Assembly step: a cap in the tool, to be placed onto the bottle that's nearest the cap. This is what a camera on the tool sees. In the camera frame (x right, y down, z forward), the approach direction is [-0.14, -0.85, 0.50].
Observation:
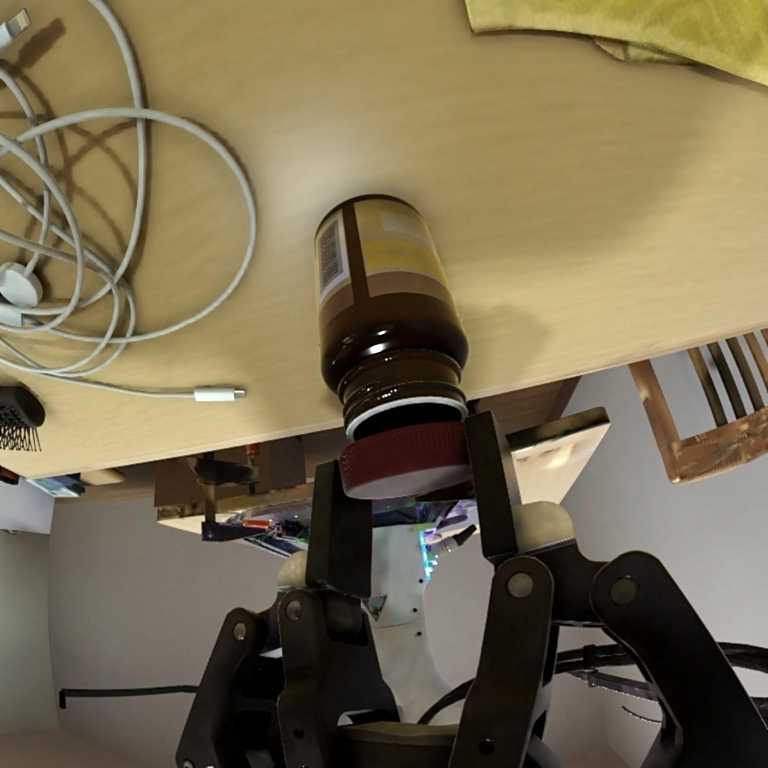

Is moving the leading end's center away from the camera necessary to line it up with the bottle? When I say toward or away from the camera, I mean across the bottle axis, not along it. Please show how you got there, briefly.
Leading end at (410, 447), bottle at (408, 429)
Gap along the axis ≈ 4.7 mm
Pushed straight on, it lands at (407, 432)
Its miss has a component of 3.0 px away from the camera
Scale that way ≈ 1.34 px/mm
Offset = 3.0 / 1.34 = 2.2 mm
So: No

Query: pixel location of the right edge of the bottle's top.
(469, 417)

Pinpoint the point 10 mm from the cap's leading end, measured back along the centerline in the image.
(416, 481)

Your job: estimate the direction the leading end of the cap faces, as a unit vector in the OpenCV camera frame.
[-0.16, -0.90, 0.42]

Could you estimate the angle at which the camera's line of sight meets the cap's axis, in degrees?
75 degrees
